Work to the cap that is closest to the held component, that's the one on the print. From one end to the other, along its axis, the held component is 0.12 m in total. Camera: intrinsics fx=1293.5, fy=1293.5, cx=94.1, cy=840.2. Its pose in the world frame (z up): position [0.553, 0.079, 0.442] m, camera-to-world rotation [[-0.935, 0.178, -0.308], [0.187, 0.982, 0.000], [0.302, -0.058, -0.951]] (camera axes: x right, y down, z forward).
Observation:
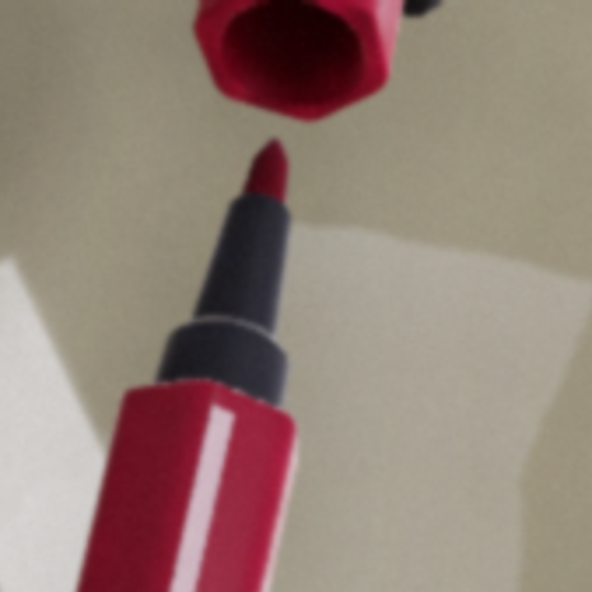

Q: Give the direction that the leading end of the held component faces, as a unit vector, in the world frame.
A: [-0.41, -0.91, 0.03]
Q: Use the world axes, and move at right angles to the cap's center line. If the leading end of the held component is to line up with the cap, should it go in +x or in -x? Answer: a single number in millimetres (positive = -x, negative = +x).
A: -0.6
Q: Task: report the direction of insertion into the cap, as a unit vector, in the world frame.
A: [-0.39, -0.92, 0.03]
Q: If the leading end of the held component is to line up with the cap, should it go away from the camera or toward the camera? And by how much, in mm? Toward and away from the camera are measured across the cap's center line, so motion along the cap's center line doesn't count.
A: Toward, 1.6 mm
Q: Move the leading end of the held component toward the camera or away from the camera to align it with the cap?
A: Toward
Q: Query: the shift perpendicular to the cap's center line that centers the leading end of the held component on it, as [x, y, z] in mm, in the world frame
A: [0.6, -0.2, 1.5]
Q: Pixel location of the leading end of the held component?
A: (276, 139)
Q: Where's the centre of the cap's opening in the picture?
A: (290, 57)
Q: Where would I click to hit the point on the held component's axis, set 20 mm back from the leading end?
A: (203, 463)
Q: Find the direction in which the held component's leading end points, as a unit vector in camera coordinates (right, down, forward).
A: [0.22, -0.97, 0.10]
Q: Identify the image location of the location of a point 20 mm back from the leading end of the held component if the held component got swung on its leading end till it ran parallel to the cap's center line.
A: (210, 466)
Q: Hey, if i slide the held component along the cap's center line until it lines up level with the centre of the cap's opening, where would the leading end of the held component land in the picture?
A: (288, 76)
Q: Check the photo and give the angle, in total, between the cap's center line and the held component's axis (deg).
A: 1°
